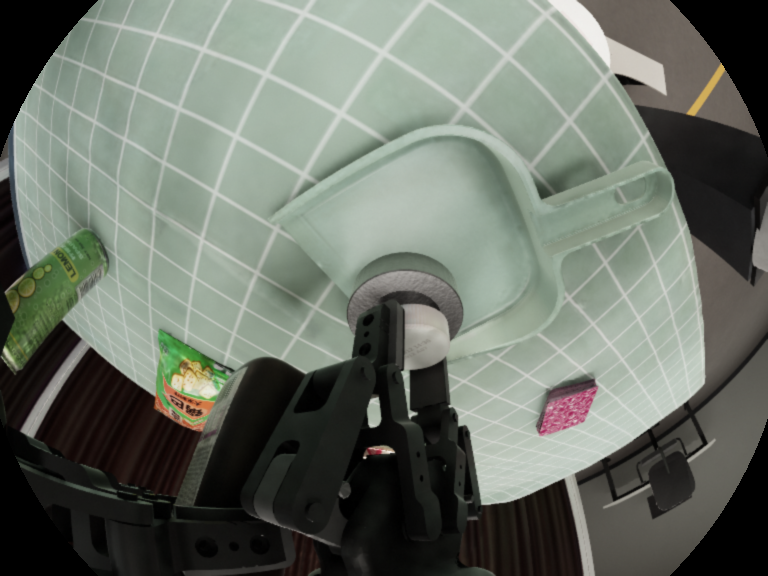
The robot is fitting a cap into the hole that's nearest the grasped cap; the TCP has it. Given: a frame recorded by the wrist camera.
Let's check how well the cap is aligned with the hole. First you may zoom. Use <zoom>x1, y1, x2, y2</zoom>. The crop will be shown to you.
<zoom>340, 230, 510, 400</zoom>
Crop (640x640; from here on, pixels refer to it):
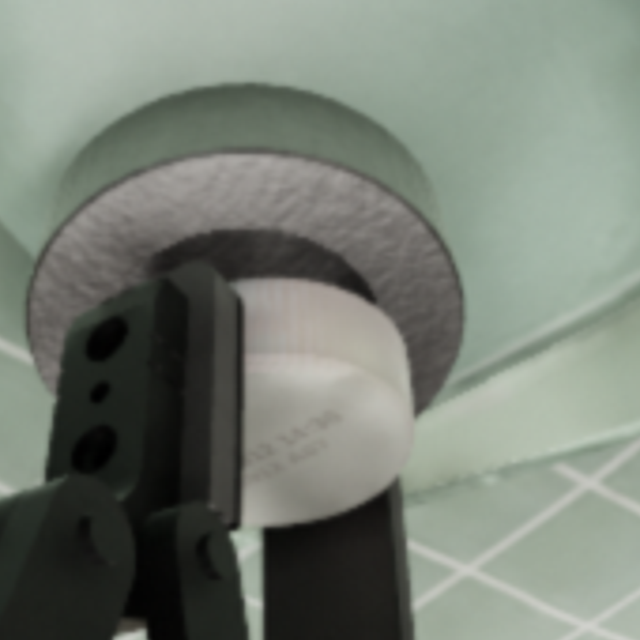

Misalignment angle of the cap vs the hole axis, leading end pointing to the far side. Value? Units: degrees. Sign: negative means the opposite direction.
-8
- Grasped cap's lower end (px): [268, 370]
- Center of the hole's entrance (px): [245, 340]
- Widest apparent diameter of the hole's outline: 274 px
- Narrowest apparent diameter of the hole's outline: 205 px
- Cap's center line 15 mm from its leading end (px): [270, 453]
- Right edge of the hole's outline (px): [382, 336]
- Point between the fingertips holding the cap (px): [253, 415]
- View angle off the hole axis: 42°
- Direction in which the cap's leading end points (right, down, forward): [0.04, -0.69, 0.72]
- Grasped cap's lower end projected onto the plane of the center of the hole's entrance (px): [267, 338]
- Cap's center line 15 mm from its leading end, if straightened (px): [270, 443]
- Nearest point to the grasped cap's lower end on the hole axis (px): [245, 372]
